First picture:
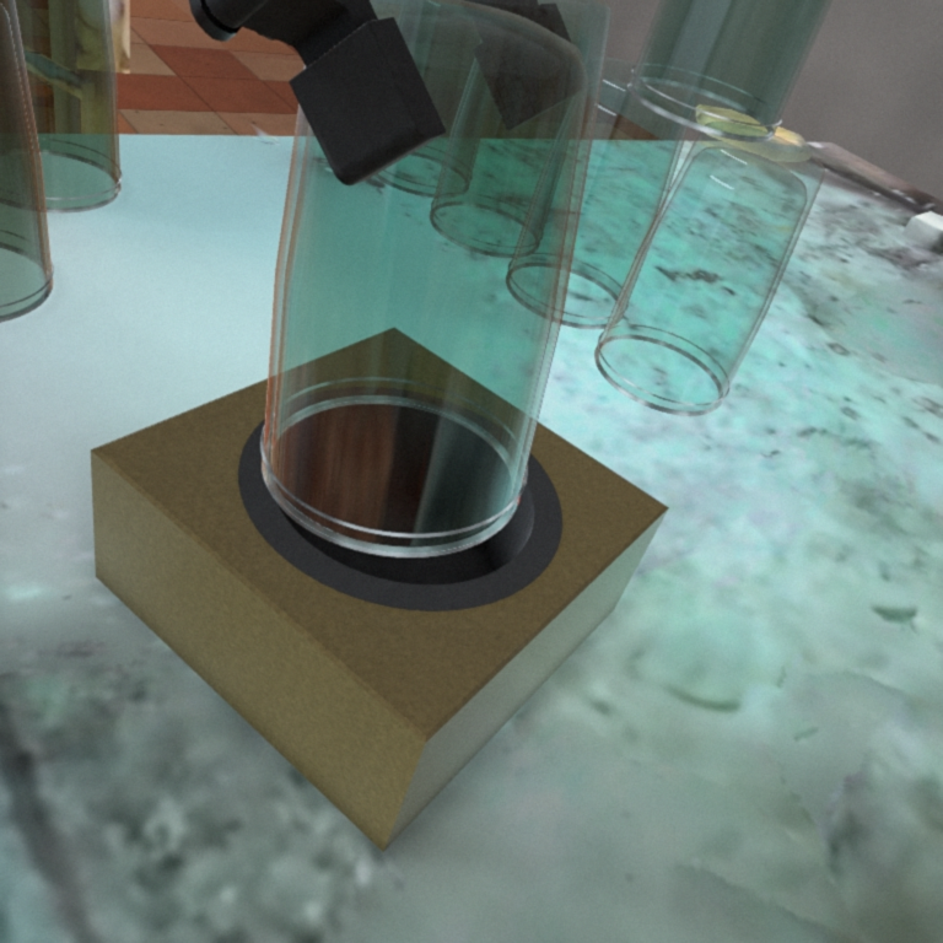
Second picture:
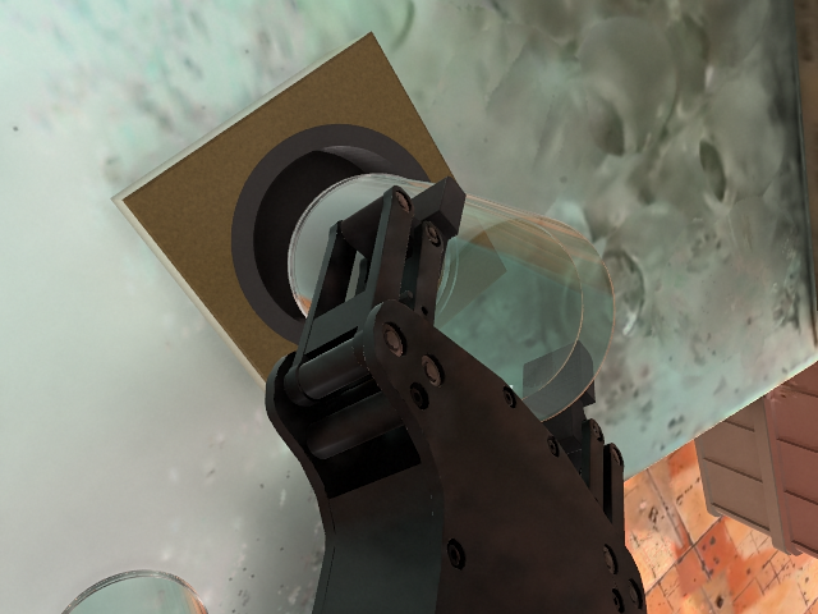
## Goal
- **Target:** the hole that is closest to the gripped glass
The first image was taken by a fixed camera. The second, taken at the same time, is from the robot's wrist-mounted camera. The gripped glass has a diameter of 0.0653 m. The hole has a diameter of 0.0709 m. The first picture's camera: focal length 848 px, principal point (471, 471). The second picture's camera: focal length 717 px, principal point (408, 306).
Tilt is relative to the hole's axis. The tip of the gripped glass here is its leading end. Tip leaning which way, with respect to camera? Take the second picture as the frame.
Away from the camera.
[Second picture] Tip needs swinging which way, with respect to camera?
Toward the camera.
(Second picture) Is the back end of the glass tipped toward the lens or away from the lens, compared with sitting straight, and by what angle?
Toward the lens, 3.6°
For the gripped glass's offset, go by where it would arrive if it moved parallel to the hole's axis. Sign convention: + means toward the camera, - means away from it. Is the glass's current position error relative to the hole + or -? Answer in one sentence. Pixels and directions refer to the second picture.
The error is -.
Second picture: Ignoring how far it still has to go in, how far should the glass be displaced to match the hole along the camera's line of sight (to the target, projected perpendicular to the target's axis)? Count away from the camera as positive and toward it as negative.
-7.8 mm
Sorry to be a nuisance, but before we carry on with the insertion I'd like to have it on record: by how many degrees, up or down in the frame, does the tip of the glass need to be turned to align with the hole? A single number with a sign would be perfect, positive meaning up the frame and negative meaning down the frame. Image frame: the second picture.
-3.7°
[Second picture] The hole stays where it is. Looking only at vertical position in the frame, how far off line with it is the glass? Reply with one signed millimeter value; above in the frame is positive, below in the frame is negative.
-5.7 mm
